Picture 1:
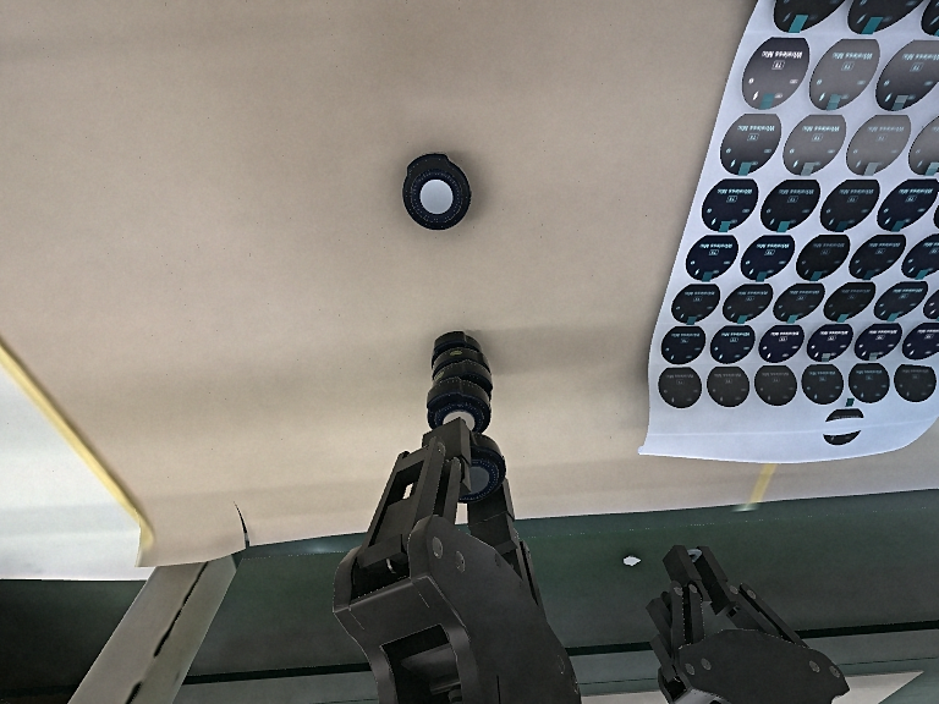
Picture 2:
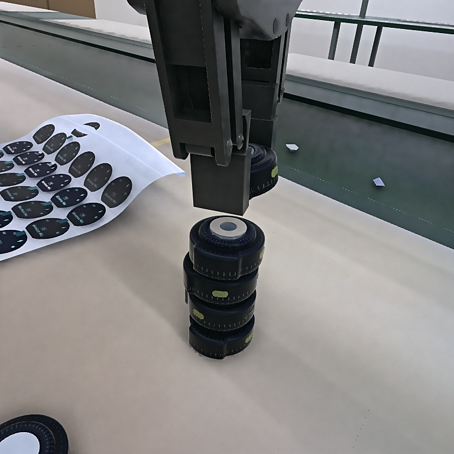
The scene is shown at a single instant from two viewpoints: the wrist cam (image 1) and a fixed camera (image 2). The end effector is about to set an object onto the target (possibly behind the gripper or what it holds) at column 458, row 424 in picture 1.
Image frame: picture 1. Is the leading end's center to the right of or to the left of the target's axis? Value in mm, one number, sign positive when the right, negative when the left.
2.6
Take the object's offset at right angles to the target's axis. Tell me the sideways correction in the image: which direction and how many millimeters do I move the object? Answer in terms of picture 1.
Left, 2.6 mm
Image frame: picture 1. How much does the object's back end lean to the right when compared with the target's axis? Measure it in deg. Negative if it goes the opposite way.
8
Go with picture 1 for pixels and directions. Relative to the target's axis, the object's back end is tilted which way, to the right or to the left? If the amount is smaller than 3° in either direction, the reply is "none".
right
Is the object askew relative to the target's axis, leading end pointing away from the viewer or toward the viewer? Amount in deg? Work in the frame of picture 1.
8° away
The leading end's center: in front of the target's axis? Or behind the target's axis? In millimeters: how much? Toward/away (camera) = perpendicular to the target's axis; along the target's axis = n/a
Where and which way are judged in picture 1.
6.3 mm behind
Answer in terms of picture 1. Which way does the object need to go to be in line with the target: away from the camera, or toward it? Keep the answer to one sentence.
It needs to go toward the camera.
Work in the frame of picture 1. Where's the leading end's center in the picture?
(466, 459)
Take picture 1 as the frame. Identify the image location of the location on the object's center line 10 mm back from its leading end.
(470, 475)
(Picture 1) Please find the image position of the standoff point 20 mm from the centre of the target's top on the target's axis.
(459, 458)
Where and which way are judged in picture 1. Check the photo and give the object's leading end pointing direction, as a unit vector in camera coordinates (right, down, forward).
[-0.17, -0.41, 0.90]
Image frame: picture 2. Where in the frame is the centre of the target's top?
(228, 225)
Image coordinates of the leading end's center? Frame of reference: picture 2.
(238, 184)
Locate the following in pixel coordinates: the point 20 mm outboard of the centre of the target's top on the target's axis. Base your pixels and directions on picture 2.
(231, 177)
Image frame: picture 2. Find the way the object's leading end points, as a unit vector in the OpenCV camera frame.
[0.14, 0.85, 0.51]
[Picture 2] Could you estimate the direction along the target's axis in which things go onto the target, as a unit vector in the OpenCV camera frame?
[-0.06, 0.85, 0.52]
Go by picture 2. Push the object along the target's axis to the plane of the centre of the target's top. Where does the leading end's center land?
(235, 218)
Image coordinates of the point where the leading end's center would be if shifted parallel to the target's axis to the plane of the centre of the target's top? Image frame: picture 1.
(465, 434)
